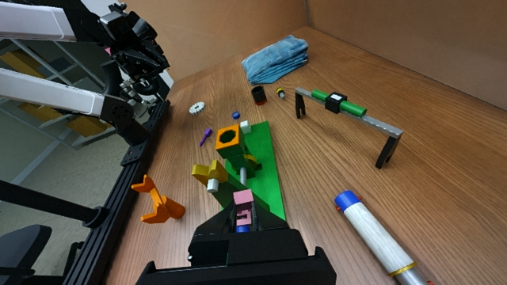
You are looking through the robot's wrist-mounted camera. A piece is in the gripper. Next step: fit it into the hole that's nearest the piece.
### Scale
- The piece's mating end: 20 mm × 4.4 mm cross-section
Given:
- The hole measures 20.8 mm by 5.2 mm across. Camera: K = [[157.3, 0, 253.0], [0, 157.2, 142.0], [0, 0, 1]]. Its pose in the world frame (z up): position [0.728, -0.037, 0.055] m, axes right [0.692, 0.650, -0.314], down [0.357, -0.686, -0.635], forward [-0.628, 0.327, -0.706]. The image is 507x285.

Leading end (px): [244, 211]
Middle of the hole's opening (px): [239, 217]
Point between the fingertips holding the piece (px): [244, 203]
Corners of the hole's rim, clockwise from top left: [232, 216], [246, 214], [246, 218], [232, 220]
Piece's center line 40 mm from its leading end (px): [243, 198]
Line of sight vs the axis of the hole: 28°

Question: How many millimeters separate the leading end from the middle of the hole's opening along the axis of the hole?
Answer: Hard to tell from this far: about 0 to 19 mm. A closer look would help.
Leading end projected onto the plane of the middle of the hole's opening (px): [248, 215]
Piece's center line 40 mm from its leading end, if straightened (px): [232, 200]

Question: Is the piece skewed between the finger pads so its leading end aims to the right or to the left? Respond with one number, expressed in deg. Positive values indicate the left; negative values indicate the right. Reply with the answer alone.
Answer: 0

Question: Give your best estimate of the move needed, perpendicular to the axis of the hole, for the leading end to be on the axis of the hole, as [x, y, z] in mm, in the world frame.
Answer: [-8.6, -10.2, 0.0]

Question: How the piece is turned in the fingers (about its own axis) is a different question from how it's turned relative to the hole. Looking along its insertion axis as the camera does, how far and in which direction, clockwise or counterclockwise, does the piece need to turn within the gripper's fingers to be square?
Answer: It needs to turn 9° clockwise in the fingers.

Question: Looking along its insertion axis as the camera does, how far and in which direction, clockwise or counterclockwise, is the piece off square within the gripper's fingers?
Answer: It's 9° counterclockwise off square in the fingers.

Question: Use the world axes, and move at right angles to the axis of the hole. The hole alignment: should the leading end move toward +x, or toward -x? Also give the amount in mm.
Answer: -x, 8.6 mm

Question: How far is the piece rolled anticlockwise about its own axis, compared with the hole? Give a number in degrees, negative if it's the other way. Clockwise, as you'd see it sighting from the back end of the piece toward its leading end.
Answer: 11

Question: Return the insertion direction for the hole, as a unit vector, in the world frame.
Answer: [0.00, 0.00, -1.00]

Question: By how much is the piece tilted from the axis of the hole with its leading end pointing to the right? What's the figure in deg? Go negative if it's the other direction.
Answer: -18

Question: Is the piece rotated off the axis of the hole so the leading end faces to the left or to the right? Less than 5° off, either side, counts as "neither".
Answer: Left

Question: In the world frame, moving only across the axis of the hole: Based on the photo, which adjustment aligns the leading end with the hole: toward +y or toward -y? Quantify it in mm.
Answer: -y, 10.2 mm
